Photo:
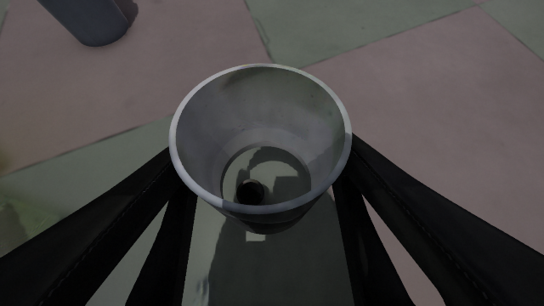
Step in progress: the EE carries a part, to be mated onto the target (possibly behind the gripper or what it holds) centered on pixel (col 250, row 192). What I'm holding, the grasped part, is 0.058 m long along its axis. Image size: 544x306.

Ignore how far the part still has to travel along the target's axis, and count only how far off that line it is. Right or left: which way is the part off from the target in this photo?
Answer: It's off to the right.
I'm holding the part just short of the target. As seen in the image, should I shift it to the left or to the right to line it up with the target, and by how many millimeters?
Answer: To the left, 10.5 mm
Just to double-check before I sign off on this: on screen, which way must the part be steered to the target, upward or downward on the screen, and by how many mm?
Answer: Downward, 2.6 mm
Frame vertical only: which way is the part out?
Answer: Toward the top
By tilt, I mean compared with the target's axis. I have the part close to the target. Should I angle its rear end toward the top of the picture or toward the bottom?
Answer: Bottom
